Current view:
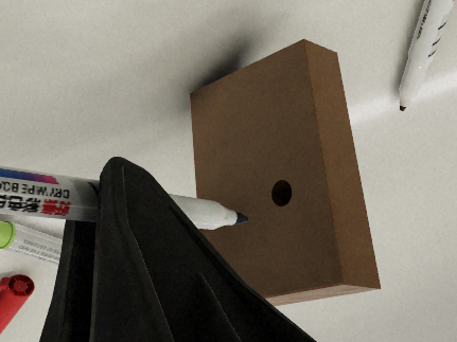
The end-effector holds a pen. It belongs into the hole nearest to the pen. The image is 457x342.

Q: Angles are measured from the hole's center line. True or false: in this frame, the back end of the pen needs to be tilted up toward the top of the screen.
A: True
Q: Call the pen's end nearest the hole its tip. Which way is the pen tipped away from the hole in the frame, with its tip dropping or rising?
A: rising
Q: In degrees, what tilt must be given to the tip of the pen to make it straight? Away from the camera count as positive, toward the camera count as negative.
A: -3°
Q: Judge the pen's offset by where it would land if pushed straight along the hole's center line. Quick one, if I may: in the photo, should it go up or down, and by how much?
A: Up, 10 mm
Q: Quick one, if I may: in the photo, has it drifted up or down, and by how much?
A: Down, 10 mm
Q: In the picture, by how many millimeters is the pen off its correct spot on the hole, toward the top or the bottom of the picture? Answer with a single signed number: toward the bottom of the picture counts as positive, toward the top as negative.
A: +10 mm
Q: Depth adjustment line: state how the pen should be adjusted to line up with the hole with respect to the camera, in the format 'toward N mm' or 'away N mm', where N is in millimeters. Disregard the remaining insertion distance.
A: away 1 mm
